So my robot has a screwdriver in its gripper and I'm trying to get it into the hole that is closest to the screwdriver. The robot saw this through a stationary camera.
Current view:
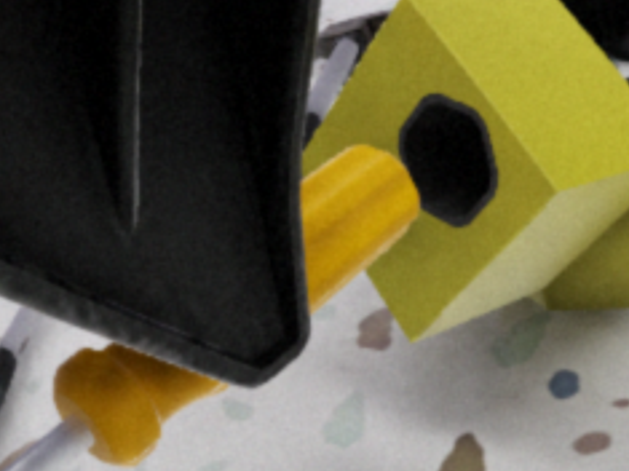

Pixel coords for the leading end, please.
(382, 186)

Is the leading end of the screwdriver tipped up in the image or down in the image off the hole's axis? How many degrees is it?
up, 18°

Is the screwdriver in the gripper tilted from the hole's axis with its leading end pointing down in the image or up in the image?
up

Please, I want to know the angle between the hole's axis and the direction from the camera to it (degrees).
44°

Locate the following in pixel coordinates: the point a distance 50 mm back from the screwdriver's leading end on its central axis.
(175, 351)

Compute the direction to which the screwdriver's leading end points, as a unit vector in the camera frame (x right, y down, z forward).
[0.61, -0.56, 0.55]

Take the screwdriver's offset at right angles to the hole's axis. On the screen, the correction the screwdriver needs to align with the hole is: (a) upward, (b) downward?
(a) upward

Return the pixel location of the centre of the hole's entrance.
(445, 160)

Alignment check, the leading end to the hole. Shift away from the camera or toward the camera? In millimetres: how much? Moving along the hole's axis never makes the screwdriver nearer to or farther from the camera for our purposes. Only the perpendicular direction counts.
away, 1 mm

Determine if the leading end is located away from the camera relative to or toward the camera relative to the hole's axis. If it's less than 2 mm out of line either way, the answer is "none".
none

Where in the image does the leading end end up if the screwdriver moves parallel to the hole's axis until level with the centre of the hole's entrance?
(451, 169)

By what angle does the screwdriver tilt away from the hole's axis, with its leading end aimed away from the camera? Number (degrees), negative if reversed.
3

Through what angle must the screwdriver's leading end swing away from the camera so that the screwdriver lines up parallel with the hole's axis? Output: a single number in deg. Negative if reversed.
-3

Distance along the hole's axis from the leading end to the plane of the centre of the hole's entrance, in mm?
18 mm
